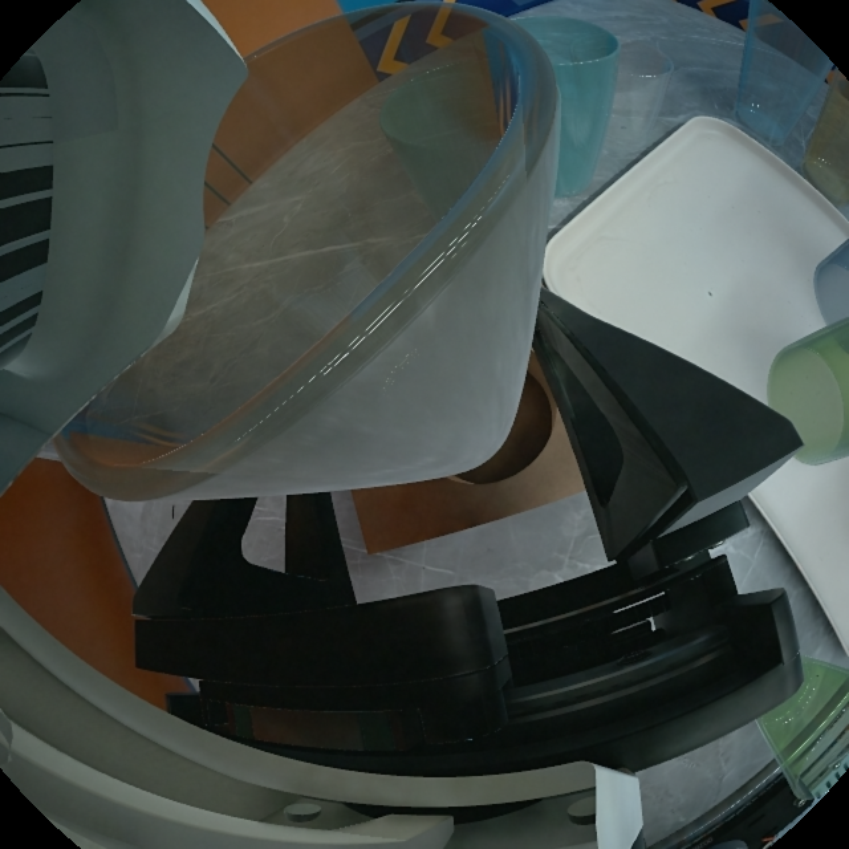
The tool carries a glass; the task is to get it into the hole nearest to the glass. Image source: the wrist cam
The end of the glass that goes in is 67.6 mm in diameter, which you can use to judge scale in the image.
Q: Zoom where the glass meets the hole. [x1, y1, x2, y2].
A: [60, 70, 580, 590]
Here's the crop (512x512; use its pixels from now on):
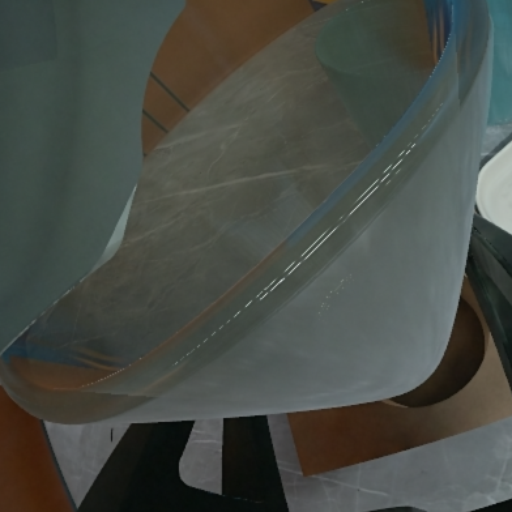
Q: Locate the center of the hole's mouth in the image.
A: (411, 329)
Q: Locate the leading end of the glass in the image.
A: (381, 331)
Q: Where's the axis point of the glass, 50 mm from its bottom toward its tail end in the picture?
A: (348, 294)
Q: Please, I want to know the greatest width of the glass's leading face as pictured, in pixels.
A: 132 px
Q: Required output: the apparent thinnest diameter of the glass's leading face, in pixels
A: 125 px
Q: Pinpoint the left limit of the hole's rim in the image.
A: (338, 333)
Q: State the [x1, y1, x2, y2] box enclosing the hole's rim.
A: [338, 257, 488, 407]
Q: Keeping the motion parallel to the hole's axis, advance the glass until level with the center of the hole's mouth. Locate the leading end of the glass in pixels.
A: (382, 332)
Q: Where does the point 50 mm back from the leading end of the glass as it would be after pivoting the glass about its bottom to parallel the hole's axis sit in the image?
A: (347, 298)
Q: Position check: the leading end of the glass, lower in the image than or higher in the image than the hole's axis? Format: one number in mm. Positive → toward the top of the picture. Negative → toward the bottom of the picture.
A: -0.6
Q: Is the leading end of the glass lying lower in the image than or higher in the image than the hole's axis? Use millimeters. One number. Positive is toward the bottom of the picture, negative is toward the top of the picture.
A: 0.6
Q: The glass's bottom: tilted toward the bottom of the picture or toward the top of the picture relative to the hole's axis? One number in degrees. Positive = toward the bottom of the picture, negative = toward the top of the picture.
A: 1
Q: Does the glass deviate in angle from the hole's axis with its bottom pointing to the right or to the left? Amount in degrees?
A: 0°
